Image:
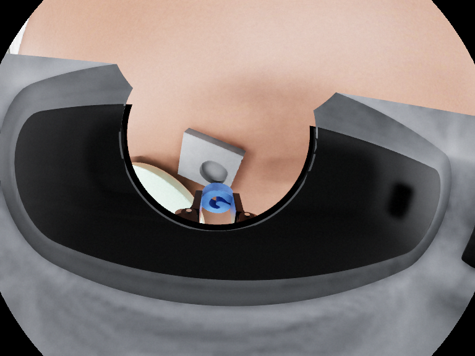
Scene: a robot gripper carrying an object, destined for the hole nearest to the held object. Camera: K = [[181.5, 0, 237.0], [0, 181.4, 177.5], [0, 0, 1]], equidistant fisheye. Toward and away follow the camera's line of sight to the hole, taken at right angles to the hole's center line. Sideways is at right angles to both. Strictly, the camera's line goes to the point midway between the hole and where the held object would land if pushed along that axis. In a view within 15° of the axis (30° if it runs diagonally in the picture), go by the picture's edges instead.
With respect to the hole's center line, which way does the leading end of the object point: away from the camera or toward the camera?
away

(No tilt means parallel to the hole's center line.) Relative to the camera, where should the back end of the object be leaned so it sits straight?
Away from the camera

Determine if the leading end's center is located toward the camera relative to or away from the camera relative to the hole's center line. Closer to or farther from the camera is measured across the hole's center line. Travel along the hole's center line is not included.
toward

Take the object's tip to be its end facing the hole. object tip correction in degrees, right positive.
16

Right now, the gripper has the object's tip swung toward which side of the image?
Left

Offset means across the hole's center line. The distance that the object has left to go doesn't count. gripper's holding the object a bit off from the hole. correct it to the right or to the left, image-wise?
to the left

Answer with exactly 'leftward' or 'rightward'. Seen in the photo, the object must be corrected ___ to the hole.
leftward
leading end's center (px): [217, 193]
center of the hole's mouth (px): [213, 172]
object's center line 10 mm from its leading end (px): [217, 200]
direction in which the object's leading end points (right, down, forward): [-0.07, -0.60, 0.79]
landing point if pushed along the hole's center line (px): [226, 174]
